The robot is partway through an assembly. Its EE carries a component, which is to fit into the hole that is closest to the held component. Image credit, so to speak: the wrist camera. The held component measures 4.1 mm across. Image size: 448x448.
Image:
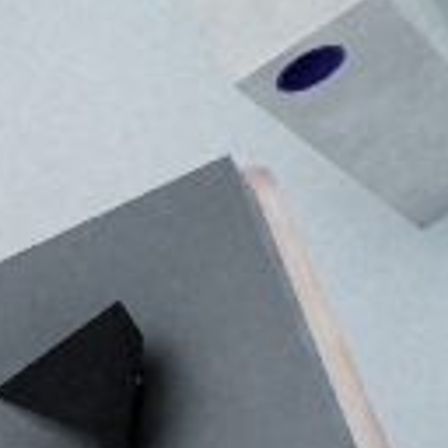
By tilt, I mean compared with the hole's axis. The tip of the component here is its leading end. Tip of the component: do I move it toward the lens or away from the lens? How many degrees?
Toward the lens, 6°
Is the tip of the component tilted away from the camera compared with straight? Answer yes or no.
yes
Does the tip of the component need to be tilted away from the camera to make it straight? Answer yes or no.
no
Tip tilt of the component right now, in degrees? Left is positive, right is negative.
-5°
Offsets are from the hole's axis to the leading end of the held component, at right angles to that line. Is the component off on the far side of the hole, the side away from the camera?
No
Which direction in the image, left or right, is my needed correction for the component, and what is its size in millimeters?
Right, 9.2 mm
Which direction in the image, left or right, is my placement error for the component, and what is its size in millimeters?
Left, 9.2 mm
